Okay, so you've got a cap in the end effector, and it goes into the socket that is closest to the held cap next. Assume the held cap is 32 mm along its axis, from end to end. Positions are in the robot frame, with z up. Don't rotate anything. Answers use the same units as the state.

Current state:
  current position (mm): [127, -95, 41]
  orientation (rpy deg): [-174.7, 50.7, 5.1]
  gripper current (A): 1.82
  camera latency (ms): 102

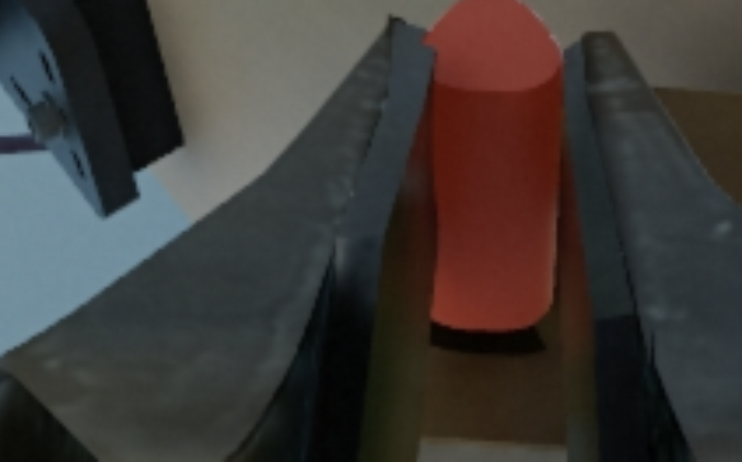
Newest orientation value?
[-174.7, 50.7, 5.1]
